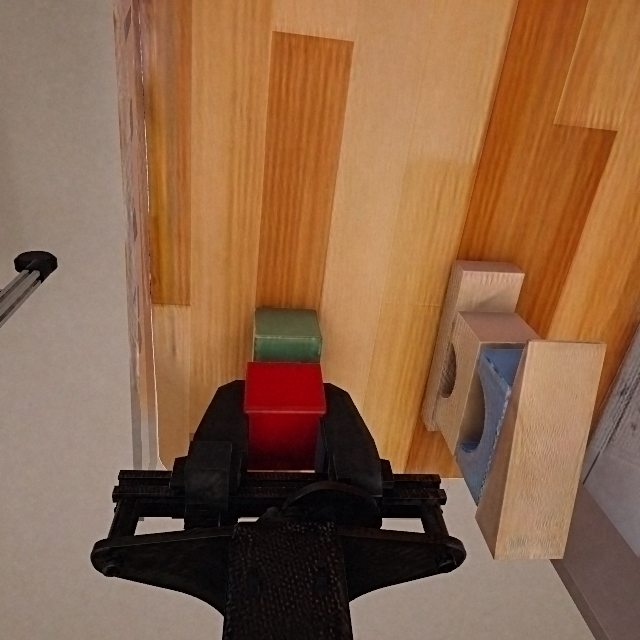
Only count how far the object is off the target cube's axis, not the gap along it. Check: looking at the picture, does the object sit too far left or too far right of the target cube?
Too far left

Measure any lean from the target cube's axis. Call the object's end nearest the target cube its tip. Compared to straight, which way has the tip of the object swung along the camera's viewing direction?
Toward the camera

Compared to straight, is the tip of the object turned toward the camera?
Yes

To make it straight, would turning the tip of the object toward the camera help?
No

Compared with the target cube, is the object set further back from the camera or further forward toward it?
Further forward

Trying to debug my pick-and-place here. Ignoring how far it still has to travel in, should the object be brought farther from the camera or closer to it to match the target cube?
Farther

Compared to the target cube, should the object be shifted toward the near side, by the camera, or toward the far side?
Toward the far side, 2.4 mm.

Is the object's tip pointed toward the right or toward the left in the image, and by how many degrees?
Toward the right, 2°
